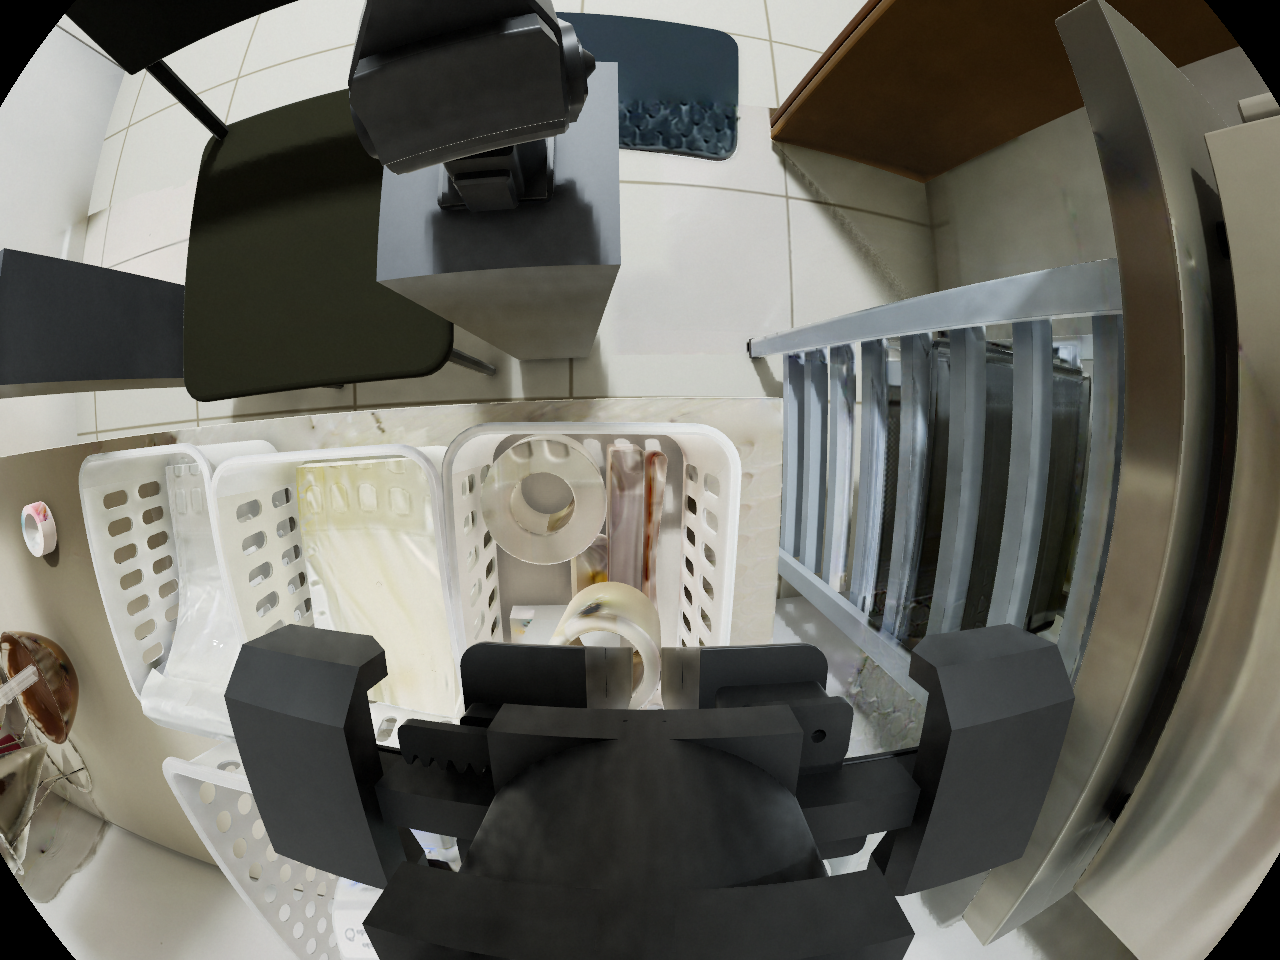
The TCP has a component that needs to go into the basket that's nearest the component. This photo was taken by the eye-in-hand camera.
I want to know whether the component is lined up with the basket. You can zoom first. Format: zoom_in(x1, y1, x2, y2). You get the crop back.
zoom_in(310, 310, 890, 890)
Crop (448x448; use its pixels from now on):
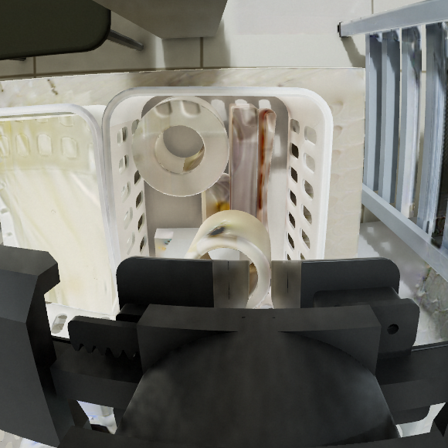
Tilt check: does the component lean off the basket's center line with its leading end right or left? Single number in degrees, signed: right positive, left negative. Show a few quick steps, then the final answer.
Leading end at [232, 245]
10 mm back along its center line: [231, 252]
If it were straight, that would be at [234, 254]
The difference has a component of 2.7 px left
At about 1.99 px/mm, that's 2.7 / 1.99 = 1.4 mm
Its tail end leans asin(1.4 / 10) = 8° that way, so its leading end points right
Final answer: 8
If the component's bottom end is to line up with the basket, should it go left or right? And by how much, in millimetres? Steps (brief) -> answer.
Leading end at [232, 245], basket at [219, 235]
Gap along the axis ≈ 10.8 mm
Pushed straight in, it lands at [231, 237]
Its miss has a component of 11.9 px right
Scale that way ≈ 1.81 px/mm
Offset = 11.9 / 1.81 = 6.6 mm
Final answer: left, 6.6 mm
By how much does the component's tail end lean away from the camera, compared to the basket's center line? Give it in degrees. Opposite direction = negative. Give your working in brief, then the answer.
If it were straight, the component would be seen about 27° from end-on
It's seen about 21° from end-on
Its tail end leans 27 - 21 = 6° closer to the camera, so its leading end points farther from the camera
Final answer: -6
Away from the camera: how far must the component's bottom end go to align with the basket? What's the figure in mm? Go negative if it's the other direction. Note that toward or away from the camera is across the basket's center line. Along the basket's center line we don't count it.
-2.0
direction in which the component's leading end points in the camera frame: [0.03, -0.07, 1.00]
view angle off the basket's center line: 25 degrees
